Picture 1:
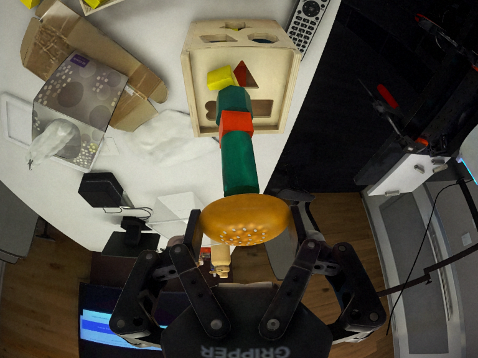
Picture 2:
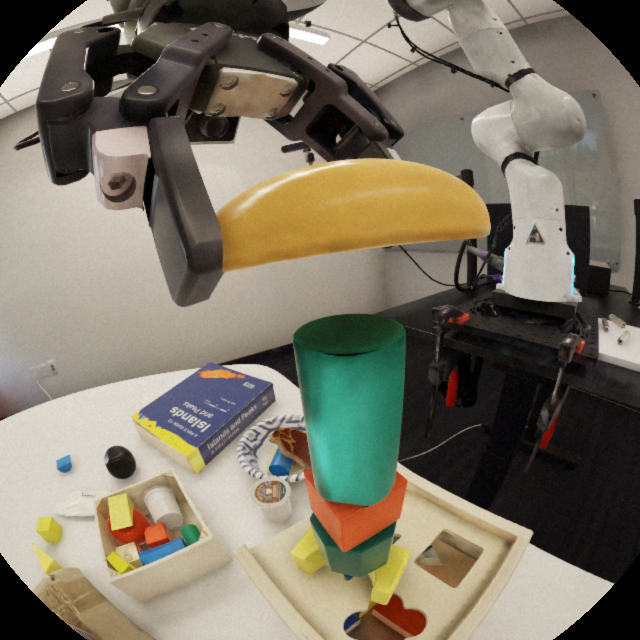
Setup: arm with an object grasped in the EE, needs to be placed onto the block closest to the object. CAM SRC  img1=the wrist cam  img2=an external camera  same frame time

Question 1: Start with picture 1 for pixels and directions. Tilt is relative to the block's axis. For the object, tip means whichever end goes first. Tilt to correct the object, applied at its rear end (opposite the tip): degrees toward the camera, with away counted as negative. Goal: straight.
-5°
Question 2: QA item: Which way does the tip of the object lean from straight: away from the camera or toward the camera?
The tip leans 5° away from the camera.
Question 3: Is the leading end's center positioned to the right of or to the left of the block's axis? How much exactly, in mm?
0 mm
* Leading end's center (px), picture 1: (244, 216)
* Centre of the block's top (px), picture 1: (241, 194)
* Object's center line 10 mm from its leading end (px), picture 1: (245, 228)
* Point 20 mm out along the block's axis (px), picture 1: (244, 216)
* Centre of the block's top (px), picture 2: (349, 328)
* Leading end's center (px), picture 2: (344, 252)
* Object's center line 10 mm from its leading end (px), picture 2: (338, 214)
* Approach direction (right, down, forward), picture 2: [0.09, 0.95, 0.29]
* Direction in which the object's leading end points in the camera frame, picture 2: [0.15, 0.96, 0.23]
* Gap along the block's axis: 20 mm
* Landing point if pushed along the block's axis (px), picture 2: (349, 327)
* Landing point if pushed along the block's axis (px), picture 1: (242, 194)
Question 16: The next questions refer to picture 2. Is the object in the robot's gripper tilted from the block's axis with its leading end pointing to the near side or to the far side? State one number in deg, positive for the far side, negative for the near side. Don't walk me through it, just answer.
-3
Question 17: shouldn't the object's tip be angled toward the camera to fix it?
no
